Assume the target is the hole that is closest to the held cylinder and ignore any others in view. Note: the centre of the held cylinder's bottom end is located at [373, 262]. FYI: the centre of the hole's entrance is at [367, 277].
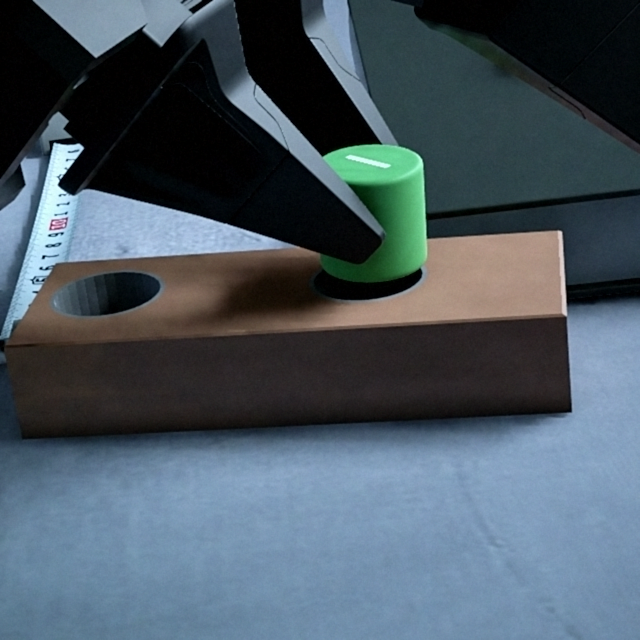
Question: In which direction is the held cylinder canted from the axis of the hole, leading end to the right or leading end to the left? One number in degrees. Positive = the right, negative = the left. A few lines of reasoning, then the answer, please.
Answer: Leading end at [373, 262]
20 mm back along its center line: [369, 192]
If it were straight, that would be at [366, 191]
The difference has a component of 3.2 px to the right
At about 3.83 px/mm, that's 3.2 / 3.83 = 0.8 mm
Its upper end leans asin(0.8 / 20) = 2° that way, so its leading end points to the left
So: -2
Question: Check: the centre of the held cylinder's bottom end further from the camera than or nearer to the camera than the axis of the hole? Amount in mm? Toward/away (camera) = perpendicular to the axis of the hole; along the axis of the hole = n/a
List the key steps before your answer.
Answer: Leading end at [373, 262], hole at [367, 277]
Gap along the axis ≈ 3.3 mm
Pushed straight in, it lands at [375, 273]
Its miss has a component of 3.4 px further from the camera
Scale that way ≈ 1.47 px/mm
Offset = 3.4 / 1.47 = 2.3 mm
So: 2.3 mm further
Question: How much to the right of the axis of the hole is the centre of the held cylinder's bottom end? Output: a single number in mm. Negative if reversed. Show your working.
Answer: Leading end at [373, 262], hole at [367, 277]
Gap along the axis ≈ 3.3 mm
Pushed straight in, it lands at [375, 273]
Its miss has a component of 7.5 px to the right
Scale that way ≈ 3.76 px/mm
Offset = 7.5 / 3.76 = 2.0 mm
So: 2.0
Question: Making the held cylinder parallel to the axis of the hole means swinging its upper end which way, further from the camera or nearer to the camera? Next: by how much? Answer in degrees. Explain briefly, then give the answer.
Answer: If it were straight, the held cylinder would be seen about 67° from end-on
It's seen about 66° from end-on
Its upper end leans 67 - 66 = 1° nearer to the camera, so its leading end points further from the camera
So: 1° further
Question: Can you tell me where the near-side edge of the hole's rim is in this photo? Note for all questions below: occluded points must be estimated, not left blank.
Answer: [370, 299]
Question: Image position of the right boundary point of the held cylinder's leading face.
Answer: [427, 258]
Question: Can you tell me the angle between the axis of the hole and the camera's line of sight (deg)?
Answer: 67
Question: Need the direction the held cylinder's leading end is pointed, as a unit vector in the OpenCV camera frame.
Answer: [0.07, 0.90, 0.43]
